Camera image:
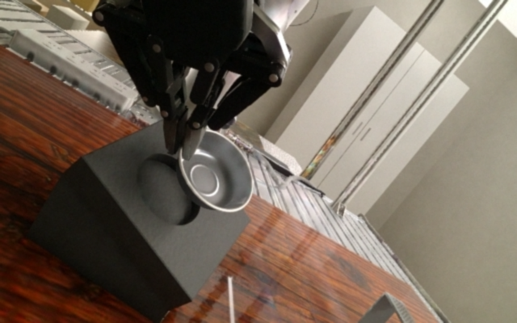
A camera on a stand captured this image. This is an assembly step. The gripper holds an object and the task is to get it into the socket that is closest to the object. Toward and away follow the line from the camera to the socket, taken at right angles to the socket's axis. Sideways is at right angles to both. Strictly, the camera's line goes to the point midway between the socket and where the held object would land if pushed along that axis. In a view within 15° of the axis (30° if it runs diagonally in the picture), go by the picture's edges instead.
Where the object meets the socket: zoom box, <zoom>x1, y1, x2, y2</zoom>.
<zoom>100, 120, 240, 260</zoom>
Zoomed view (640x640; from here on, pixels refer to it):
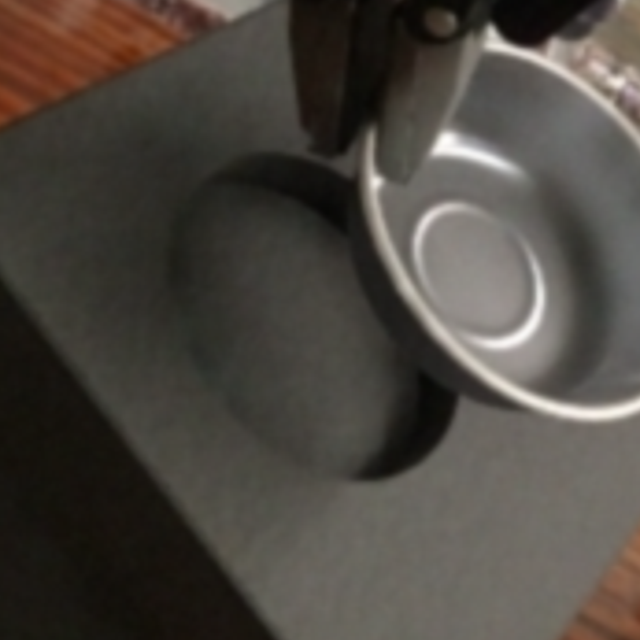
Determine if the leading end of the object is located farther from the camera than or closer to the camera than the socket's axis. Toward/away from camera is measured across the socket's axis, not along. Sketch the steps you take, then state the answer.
Leading end at [472, 270], socket at [324, 311]
Gap along the axis ≈ 27.9 mm
Pushed straight in, it lands at [376, 332]
Its miss has a component of 31.3 px farther from the camera
Scale that way ≈ 3.58 px/mm
Offset = 31.3 / 3.58 = 8.7 mm
Final answer: Farther
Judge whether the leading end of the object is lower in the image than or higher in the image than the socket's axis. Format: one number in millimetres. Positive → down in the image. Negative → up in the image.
8.8
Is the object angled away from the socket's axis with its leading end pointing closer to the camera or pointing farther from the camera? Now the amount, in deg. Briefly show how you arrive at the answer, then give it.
Leading end at [472, 270]
20 mm back along its center line: [538, 223]
If it were straight, that would be at [547, 222]
The difference has a component of 7.2 px closer to the camera
At about 3.2 px/mm, that's 7.2 / 3.2 = 2.2 mm
Its tail end leans asin(2.2 / 20) = 6° that way, so its leading end points farther from the camera
Final answer: 6 degrees farther
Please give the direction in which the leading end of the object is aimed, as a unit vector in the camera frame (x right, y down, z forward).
[-0.68, 0.45, 0.58]
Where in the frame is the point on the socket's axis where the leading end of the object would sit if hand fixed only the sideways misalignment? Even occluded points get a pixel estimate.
[421, 246]
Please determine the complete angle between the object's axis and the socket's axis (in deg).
7
